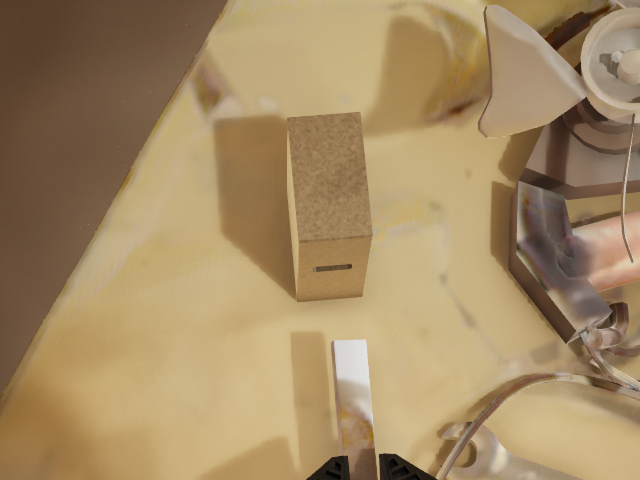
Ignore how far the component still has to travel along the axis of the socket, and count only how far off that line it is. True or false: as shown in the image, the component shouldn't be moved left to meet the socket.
False

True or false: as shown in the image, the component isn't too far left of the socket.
True

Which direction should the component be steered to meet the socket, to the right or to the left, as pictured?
It should be steered to the left.

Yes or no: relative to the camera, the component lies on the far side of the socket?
Yes

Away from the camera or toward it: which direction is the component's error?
Away from the camera.

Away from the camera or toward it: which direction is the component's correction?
Toward the camera.
